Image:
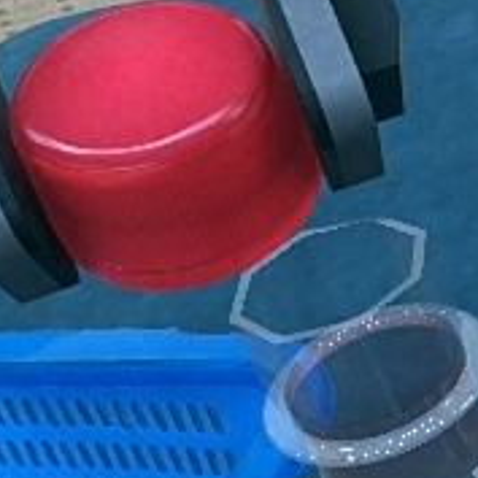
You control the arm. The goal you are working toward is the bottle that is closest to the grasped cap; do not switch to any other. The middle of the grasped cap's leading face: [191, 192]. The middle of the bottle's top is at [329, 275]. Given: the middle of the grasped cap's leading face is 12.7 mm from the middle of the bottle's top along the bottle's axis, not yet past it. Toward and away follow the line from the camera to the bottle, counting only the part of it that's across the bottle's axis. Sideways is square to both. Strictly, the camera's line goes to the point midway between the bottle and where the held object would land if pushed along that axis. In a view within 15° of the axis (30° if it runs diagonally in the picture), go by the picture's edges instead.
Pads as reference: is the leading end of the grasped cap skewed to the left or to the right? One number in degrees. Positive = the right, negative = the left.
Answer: 0

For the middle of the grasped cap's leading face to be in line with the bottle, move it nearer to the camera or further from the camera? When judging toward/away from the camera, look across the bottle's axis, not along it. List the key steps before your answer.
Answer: Leading end at [191, 192], bottle at [329, 275]
Gap along the axis ≈ 12.7 mm
Pushed straight on, it lands at [236, 277]
Its miss has a component of 36.1 px further from the camera
Scale that way ≈ 3.99 px/mm
Offset = 36.1 / 3.99 = 9.0 mm
Final answer: Nearer

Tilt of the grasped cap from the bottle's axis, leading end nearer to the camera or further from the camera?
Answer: Further

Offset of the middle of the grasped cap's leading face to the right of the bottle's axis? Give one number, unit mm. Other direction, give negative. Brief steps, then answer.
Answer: Leading end at [191, 192], bottle at [329, 275]
Gap along the axis ≈ 12.7 mm
Pushed straight on, it lands at [236, 277]
Its miss has a component of 84.3 px to the left
Scale that way ≈ 8.11 px/mm
Offset = 84.3 / 8.11 = 10.4 mm
Final answer: -10.4

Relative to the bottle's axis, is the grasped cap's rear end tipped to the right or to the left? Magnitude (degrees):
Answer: 2 degrees right

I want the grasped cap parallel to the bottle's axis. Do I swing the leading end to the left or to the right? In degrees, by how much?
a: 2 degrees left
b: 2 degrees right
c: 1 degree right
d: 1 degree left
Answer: b

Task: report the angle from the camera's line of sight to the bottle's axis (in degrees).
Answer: 60

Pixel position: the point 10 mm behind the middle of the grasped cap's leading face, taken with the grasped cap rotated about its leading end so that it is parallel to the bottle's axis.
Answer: [152, 119]

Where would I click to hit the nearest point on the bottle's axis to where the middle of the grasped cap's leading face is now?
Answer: [288, 188]

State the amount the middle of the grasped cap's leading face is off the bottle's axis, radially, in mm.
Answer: 13.8
